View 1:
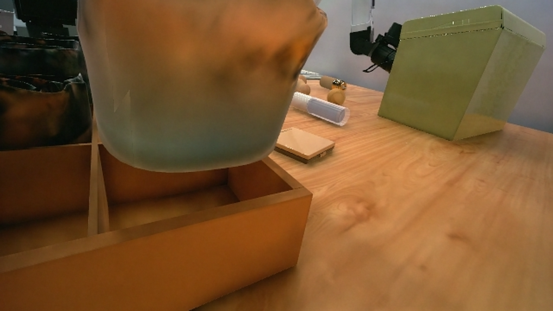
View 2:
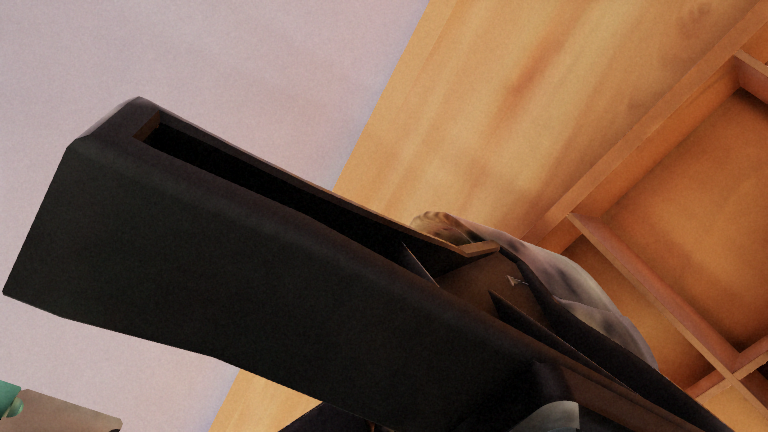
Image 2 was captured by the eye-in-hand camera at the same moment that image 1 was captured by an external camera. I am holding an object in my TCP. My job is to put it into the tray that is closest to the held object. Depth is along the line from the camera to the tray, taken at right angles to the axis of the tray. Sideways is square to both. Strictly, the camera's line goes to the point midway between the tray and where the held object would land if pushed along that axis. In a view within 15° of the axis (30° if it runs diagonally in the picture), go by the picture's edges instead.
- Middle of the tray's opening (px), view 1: (189,165)
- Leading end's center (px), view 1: (190,115)
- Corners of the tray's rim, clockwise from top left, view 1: (96,143), (231,133), (294,190), (96,236)
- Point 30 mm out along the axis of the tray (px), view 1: (189,110)
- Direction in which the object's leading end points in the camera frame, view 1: [-0.29, 0.75, 0.60]
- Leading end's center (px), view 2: (536,363)
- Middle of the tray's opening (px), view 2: (562,351)
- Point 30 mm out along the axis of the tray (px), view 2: (535,364)
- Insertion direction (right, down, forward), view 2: [0.62, 0.05, 0.78]
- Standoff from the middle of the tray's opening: 28.0 mm
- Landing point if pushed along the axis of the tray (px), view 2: (561,351)
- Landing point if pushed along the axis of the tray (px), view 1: (190,165)

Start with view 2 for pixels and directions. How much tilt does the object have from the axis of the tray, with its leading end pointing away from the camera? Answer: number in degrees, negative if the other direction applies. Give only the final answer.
-4

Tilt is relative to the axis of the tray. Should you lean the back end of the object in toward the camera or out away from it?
toward

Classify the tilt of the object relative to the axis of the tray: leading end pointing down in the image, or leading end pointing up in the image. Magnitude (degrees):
Down, 16 degrees

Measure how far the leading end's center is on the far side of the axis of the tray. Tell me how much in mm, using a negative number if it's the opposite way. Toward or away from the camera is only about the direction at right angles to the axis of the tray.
0.4

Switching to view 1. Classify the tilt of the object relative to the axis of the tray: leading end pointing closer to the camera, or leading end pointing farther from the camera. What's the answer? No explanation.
Farther

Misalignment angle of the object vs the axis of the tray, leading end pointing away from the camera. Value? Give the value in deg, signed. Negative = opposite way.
16

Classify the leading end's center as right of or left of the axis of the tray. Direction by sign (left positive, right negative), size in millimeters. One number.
-0.4
